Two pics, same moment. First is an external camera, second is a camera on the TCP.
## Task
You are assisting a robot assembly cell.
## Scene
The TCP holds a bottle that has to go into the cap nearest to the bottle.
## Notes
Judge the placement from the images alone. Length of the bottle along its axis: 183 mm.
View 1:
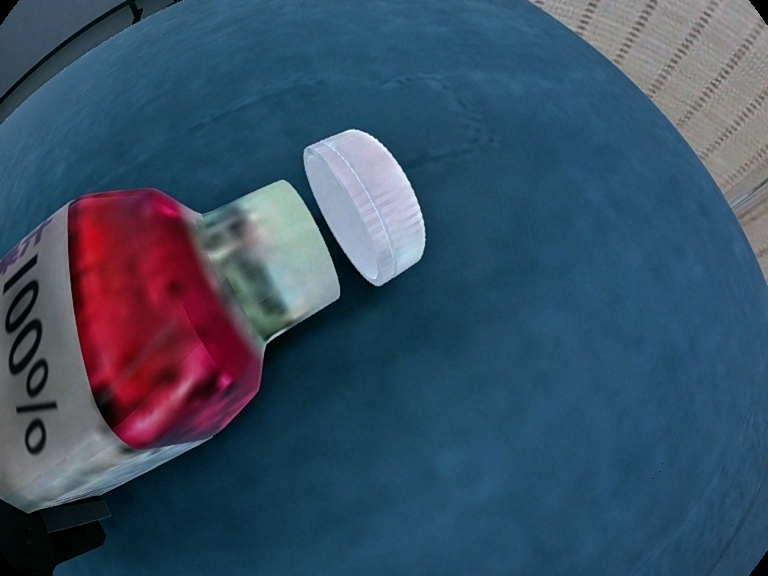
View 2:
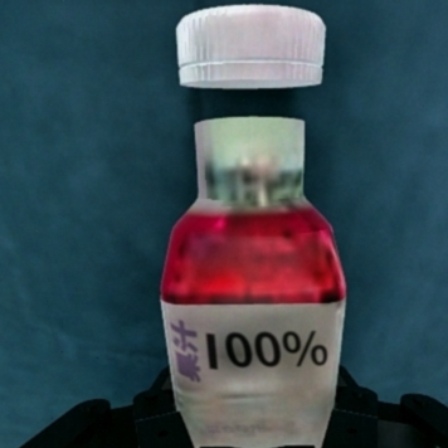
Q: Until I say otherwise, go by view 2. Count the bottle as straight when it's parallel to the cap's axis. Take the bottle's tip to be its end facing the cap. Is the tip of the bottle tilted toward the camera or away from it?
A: away
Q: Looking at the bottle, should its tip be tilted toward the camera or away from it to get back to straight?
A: toward
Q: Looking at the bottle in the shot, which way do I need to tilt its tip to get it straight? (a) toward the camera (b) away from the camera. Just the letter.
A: a
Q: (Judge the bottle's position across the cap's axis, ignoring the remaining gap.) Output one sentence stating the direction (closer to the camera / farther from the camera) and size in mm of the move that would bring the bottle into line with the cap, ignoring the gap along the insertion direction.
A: Move it 2.2 mm closer to the camera.
